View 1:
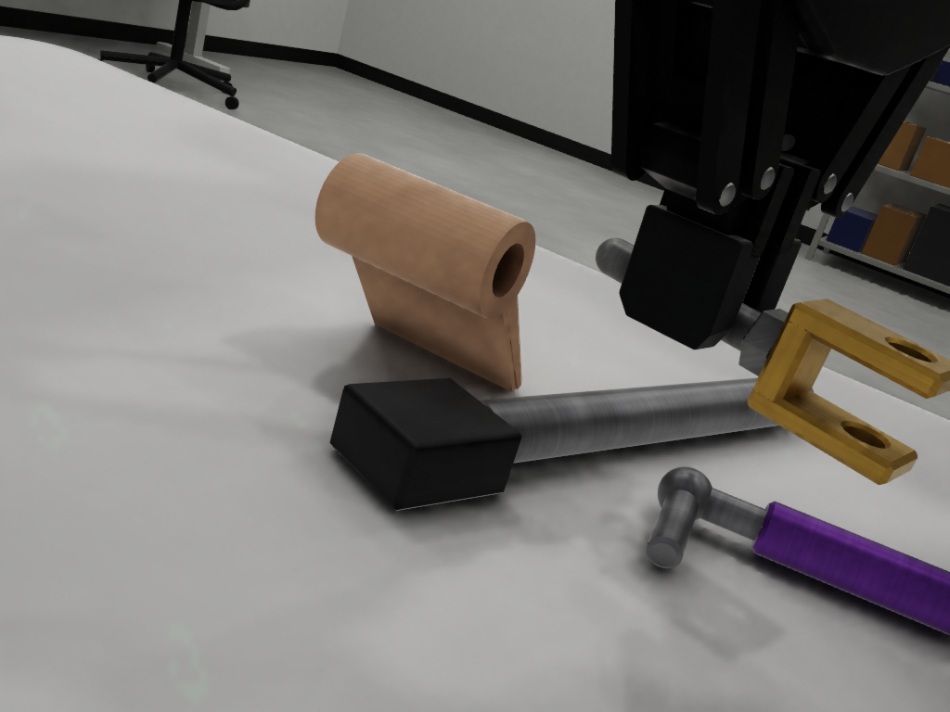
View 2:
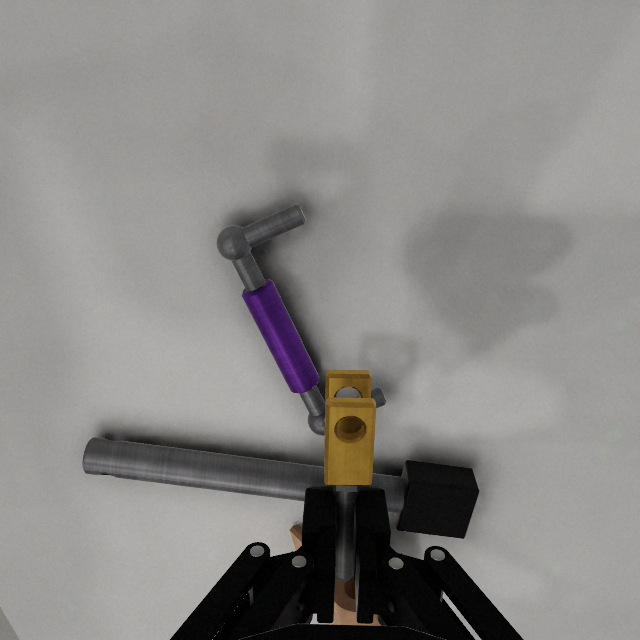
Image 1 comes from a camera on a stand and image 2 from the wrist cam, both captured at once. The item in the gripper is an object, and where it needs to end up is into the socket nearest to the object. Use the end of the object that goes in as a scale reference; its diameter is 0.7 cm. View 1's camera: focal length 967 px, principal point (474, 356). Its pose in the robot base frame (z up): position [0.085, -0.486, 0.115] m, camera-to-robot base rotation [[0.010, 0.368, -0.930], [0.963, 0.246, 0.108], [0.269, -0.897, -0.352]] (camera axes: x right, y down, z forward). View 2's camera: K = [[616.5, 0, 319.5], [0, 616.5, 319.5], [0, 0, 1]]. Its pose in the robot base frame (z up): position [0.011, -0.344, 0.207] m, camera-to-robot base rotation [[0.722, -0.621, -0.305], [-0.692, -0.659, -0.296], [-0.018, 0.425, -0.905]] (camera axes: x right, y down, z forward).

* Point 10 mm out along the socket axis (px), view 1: (554, 290)
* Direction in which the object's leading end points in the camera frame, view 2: [-0.01, 0.92, 0.38]
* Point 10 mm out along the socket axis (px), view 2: (355, 562)
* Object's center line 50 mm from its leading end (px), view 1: (847, 385)
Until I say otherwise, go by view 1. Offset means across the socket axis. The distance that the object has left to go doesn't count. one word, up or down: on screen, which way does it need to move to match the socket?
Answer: down
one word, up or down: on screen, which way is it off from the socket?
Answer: up
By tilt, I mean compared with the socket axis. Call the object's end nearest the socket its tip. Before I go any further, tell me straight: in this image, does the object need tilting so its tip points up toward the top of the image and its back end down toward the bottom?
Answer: No
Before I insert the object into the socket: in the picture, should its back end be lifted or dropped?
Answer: Lifted
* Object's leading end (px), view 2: (342, 577)
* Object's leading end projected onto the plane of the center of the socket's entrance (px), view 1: (530, 220)
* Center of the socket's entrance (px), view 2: (361, 585)
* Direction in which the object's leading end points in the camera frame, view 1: [-0.68, -0.48, 0.56]
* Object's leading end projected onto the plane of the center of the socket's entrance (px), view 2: (352, 613)
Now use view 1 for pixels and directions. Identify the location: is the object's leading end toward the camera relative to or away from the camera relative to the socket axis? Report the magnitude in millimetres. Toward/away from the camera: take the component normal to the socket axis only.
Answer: Away, 0.5 mm
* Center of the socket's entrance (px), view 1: (508, 270)
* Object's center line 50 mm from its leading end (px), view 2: (348, 428)
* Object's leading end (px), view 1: (600, 249)
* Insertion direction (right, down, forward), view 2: [0.21, 0.89, 0.41]
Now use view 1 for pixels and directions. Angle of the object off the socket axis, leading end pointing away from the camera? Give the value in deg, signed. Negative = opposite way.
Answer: 12
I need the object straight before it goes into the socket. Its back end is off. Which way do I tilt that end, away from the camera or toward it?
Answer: Away from the camera.
